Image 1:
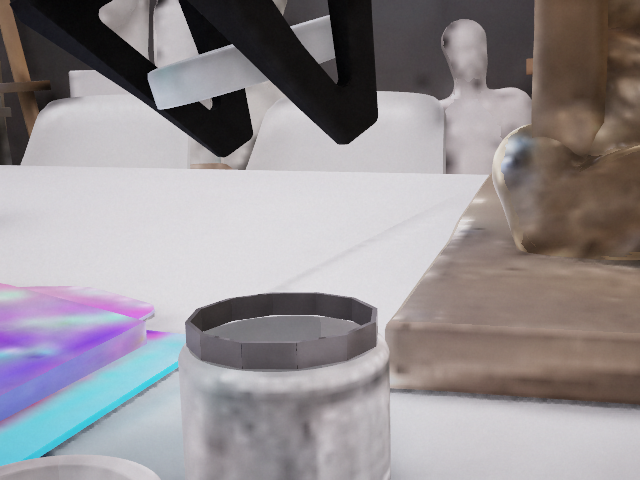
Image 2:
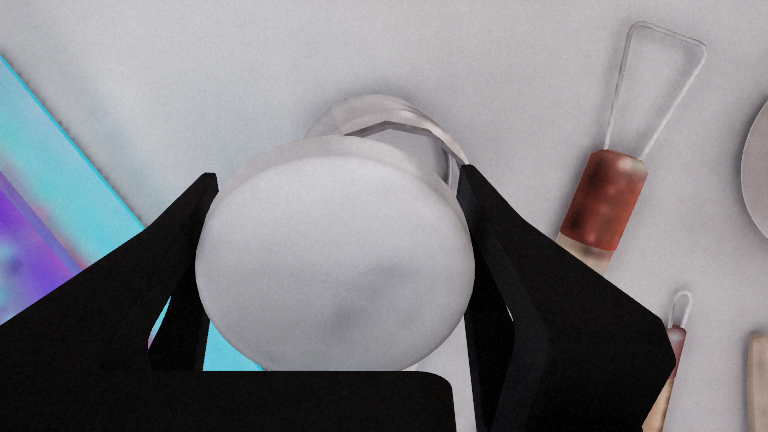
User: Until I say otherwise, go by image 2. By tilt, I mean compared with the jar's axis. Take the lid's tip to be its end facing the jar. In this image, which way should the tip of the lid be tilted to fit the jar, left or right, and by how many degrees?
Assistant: Left, 10 degrees
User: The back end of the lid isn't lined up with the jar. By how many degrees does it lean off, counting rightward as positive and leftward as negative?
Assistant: -10°
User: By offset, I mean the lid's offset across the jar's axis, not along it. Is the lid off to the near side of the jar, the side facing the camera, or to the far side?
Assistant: near
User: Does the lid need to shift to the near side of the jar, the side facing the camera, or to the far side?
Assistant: far
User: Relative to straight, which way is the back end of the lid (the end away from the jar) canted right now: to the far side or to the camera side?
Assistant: Far side
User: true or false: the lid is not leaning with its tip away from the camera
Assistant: true
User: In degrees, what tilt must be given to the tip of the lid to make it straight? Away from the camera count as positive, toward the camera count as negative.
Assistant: +12°
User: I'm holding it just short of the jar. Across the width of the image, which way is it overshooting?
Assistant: To the left.
